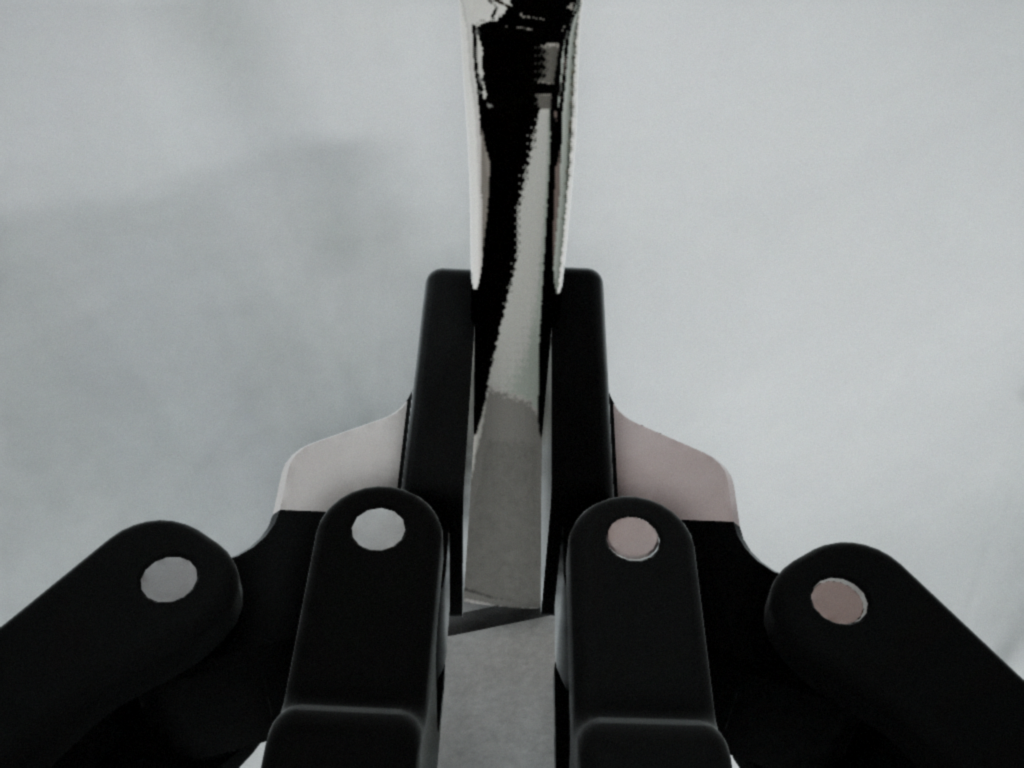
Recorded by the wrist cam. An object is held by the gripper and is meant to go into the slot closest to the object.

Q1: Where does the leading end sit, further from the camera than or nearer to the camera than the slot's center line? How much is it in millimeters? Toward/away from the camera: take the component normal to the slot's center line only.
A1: 0.8 mm further
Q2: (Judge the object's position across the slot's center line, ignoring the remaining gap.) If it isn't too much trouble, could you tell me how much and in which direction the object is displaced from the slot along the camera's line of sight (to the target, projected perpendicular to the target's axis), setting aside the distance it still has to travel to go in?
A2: 0.8 mm away from the camera
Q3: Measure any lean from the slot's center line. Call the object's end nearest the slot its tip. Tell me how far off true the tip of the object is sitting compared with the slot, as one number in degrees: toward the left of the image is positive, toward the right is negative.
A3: 5.4°
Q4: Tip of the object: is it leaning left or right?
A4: Left.
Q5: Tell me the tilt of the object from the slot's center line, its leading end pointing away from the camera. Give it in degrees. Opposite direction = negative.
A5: 19.1
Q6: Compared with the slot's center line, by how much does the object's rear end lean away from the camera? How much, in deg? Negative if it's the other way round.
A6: -19.1
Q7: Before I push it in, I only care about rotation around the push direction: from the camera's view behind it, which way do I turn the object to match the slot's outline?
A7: Counterclockwise
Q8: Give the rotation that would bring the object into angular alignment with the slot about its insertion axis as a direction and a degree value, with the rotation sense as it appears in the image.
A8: anticlockwise 16.8 deg
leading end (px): (490, 601)
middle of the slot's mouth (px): (505, 614)
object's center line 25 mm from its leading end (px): (492, 523)
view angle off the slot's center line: 44.5 deg
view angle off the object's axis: 26.5 deg
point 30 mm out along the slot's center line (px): (482, 473)
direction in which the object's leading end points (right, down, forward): [-0.03, 0.60, 0.80]
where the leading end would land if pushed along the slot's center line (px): (492, 612)
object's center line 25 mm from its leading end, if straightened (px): (469, 483)
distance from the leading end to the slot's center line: 2.3 mm
